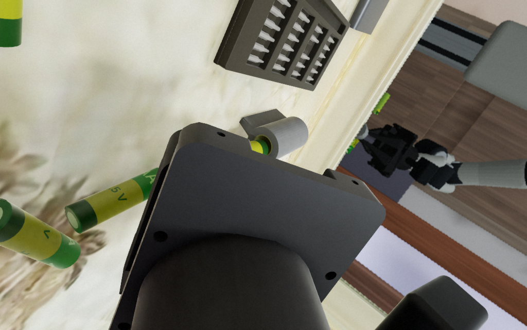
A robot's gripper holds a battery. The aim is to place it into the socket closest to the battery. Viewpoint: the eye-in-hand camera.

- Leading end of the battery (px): x=260, y=149
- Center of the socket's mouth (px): x=262, y=145
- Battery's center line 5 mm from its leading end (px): x=256, y=150
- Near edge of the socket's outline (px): x=270, y=142
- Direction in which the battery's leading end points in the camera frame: [0.54, -0.19, 0.82]
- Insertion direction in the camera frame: [0.53, -0.27, 0.80]
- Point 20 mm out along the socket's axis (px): x=246, y=152
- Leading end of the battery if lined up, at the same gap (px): x=261, y=146
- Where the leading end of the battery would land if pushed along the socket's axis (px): x=260, y=148
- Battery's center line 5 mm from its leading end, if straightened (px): x=256, y=150
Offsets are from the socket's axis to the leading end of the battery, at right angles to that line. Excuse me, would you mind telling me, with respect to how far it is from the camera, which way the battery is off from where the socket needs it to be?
Too far from the camera
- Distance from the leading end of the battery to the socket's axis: 2.6 mm
